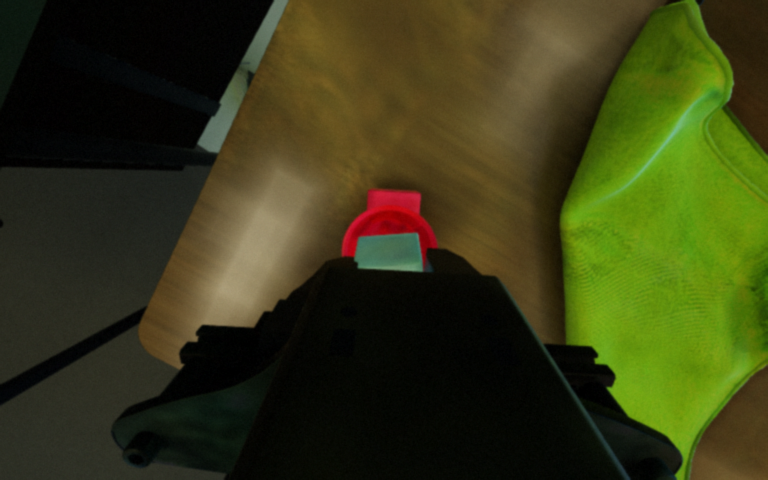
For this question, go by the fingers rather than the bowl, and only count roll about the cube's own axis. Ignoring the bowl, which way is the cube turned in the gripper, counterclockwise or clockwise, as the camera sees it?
It's turned counterclockwise in the gripper.
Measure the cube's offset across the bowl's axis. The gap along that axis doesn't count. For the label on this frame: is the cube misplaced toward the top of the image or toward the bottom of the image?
Top
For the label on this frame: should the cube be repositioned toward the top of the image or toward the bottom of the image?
Bottom
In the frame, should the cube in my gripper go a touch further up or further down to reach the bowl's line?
down
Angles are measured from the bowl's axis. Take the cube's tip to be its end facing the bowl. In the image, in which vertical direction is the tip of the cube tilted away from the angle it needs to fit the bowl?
Up
